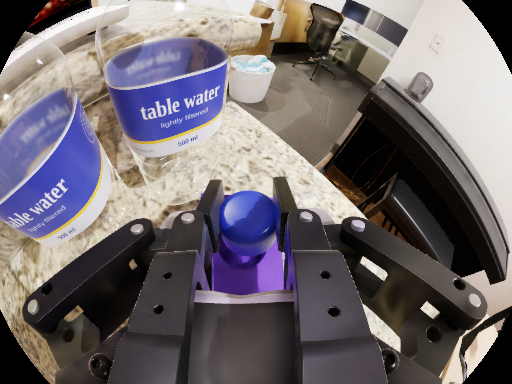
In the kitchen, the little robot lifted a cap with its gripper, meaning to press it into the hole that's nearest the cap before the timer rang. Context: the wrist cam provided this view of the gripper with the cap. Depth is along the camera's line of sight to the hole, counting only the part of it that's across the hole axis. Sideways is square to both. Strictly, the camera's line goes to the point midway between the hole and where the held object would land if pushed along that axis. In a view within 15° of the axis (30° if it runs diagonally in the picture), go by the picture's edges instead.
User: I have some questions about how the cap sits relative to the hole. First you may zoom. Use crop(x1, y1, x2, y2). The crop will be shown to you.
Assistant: crop(180, 180, 290, 290)
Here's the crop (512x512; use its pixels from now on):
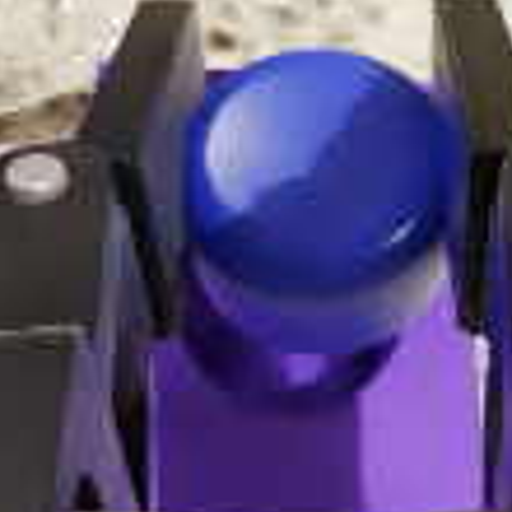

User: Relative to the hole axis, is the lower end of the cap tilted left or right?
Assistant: Right

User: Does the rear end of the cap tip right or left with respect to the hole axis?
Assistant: Left
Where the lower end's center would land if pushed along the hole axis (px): (299, 280)
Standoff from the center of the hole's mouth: 21 mm

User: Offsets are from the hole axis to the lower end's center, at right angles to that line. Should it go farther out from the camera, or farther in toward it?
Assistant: Farther in toward the camera, 3 mm.

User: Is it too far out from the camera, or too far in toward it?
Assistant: Too far out from the camera, 3 mm.
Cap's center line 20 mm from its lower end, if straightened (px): (354, 172)
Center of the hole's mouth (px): (291, 299)
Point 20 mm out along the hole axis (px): (312, 258)

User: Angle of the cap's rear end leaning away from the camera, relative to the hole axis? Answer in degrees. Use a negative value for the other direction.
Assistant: 2.4
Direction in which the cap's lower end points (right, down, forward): [0.02, 0.62, 0.79]
